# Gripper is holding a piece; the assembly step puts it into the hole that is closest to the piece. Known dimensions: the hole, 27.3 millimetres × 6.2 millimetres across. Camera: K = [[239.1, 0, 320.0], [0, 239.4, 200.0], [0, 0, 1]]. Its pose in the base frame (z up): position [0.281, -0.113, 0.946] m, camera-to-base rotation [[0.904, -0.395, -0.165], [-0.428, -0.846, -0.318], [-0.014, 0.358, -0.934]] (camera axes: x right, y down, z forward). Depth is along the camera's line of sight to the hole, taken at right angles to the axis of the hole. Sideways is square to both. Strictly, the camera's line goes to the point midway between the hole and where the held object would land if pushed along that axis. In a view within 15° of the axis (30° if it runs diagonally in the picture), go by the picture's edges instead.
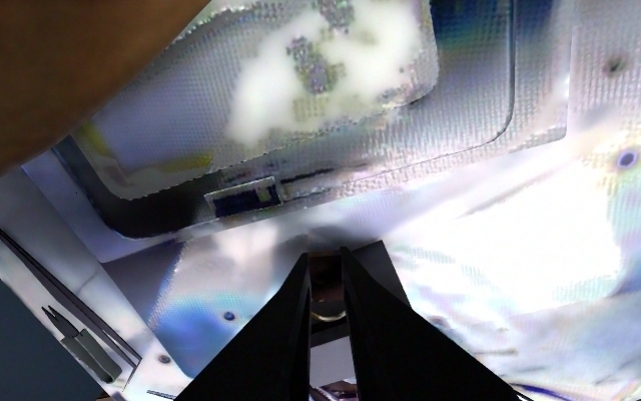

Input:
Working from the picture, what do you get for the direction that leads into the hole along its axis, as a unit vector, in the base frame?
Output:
[0.00, -1.00, 0.00]
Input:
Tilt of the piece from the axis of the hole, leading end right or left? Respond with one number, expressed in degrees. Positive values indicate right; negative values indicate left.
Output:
-16
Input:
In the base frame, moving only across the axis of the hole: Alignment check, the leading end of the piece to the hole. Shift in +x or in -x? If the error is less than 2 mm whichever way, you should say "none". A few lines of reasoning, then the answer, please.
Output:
Move right ≈ -3.1 mm, along [0.91, 0.00, -0.41]
Move away from the camera ≈ 2.7 mm, along [-0.41, 0.00, -0.91]
x: -3.1 × 0.91 + 2.7 × -0.41 = -3.9 mm
Answer: -x
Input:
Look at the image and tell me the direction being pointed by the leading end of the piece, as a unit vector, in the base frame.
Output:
[-0.36, -0.92, -0.12]
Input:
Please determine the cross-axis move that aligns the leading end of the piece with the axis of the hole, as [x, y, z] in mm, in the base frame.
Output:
[-4.0, 0.0, -1.2]
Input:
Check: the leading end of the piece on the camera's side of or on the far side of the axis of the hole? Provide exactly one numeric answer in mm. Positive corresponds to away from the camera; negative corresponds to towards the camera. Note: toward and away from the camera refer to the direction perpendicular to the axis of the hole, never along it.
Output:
-2.7
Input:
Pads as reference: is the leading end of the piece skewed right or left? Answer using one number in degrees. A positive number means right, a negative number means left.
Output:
1
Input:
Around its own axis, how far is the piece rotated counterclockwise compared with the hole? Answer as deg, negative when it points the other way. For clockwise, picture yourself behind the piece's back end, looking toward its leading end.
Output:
1
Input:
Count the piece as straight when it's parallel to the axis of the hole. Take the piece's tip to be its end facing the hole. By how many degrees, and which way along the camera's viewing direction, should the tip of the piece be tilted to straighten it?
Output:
16° toward the camera
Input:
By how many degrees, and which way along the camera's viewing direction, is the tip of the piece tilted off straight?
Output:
16° away from the camera
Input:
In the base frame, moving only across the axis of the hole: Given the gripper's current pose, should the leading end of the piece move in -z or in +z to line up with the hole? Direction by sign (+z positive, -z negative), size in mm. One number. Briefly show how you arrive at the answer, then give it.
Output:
Move right ≈ -3.1 mm, along [0.91, 0.00, -0.41]
Move away from the camera ≈ 2.7 mm, along [-0.41, 0.00, -0.91]
z: -3.1 × -0.41 + 2.7 × -0.91 = -1.2 mm
Answer: -1.2
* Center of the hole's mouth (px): (325, 324)
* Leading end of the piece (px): (329, 320)
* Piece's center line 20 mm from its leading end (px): (327, 294)
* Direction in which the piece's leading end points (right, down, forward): [0.07, 0.88, 0.47]
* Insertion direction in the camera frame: [0.43, 0.85, 0.32]
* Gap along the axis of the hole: 3.0 mm
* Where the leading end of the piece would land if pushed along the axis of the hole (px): (331, 324)
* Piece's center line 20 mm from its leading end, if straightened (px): (313, 294)
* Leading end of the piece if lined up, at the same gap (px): (322, 321)
